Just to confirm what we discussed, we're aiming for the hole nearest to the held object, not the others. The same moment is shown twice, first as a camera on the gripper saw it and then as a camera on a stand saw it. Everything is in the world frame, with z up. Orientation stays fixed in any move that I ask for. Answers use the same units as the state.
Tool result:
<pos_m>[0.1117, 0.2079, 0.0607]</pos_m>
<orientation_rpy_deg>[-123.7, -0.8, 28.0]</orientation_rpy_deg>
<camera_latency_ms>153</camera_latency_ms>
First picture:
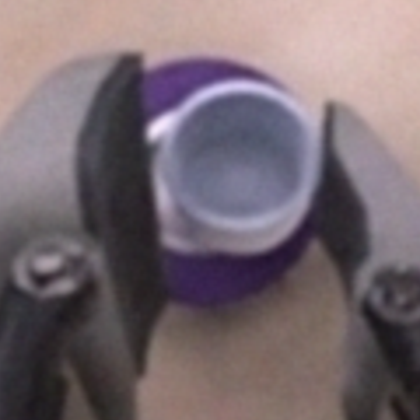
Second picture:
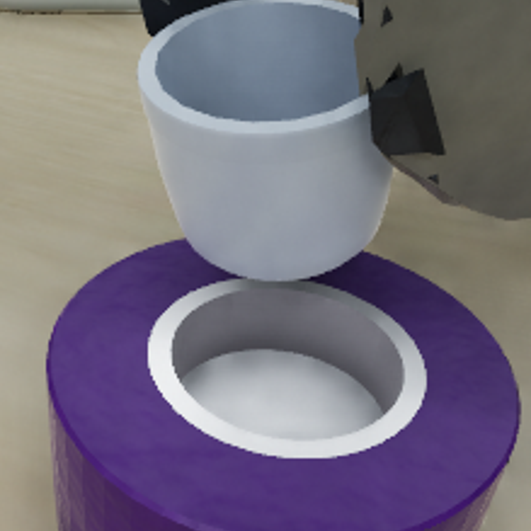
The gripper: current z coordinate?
0.0607

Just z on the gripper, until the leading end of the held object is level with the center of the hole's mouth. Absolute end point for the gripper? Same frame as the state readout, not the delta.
[0.1117, 0.2079, 0.0471]
